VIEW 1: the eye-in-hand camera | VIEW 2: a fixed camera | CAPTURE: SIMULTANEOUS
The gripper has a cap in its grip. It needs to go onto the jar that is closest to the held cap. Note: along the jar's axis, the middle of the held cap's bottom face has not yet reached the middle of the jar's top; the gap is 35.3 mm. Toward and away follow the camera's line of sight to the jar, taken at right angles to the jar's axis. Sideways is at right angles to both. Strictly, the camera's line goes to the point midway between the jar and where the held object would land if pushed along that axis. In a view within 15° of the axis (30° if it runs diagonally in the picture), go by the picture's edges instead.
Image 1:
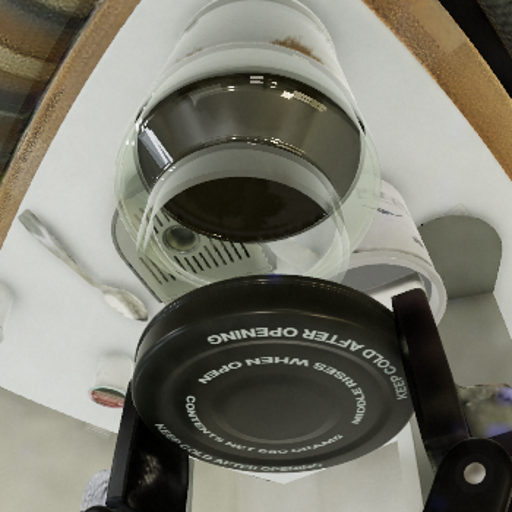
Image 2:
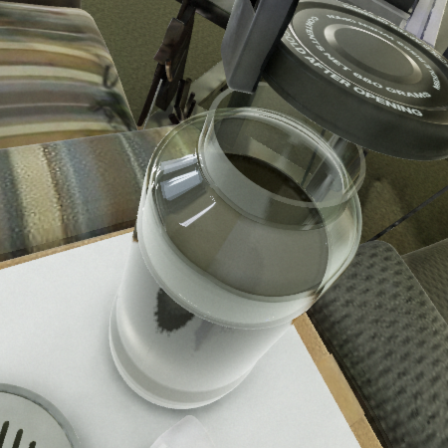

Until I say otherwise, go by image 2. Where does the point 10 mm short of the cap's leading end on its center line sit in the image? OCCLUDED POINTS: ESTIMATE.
[374, 49]
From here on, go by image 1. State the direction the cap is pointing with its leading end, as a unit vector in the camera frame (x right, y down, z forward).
[0.00, -0.70, 0.71]
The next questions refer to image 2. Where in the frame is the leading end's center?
[357, 79]
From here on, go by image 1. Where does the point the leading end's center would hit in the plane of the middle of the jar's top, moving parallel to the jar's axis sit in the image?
[273, 275]
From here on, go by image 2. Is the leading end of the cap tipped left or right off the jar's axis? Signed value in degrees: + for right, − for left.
2.0
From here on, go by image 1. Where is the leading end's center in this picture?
[276, 380]
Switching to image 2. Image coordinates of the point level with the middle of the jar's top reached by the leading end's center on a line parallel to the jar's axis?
[308, 158]
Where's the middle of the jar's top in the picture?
[290, 137]
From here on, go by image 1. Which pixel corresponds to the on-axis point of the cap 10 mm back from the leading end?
[275, 416]
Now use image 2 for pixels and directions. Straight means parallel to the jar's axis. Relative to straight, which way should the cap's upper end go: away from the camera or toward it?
Its upper end should go toward the camera.
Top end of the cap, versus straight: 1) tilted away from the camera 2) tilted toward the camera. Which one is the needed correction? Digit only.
2
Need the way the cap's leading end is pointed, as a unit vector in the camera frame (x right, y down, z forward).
[-0.34, 0.73, 0.59]
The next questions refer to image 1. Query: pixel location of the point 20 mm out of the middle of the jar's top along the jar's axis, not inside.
[240, 316]
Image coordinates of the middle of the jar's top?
[242, 261]
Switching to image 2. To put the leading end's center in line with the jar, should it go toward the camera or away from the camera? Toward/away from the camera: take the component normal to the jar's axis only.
Away
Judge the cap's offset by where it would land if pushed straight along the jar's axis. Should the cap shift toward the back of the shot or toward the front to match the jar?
Toward the back
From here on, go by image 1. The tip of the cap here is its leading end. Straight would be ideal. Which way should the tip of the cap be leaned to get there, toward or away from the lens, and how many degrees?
Toward the lens, 4.7°
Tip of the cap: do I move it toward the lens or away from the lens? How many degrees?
Toward the lens, 4.7°
